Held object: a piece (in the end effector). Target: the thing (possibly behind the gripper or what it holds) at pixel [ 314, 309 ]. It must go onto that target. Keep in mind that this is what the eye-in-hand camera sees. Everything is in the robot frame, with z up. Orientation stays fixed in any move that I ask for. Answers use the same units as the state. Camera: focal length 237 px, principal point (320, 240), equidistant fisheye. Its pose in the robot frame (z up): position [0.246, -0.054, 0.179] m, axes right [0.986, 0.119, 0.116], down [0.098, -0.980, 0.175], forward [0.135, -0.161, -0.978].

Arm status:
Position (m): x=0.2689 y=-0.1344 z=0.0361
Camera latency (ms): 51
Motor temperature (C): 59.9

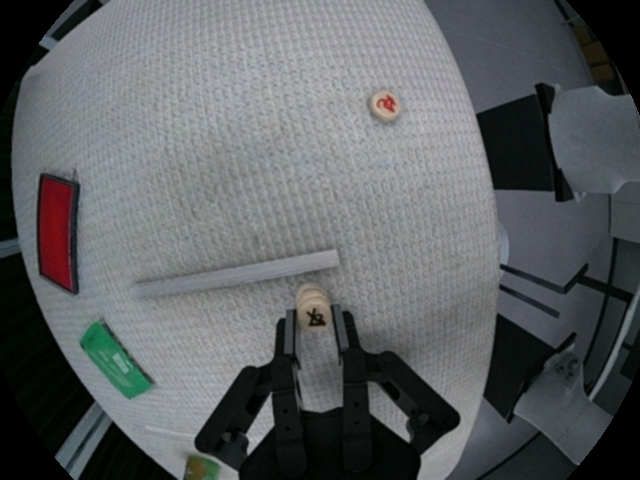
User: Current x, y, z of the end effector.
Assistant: x=0.2689 y=-0.1344 z=0.0361
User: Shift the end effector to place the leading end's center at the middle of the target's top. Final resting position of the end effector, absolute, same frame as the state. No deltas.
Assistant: x=0.2689 y=-0.1341 z=0.0338
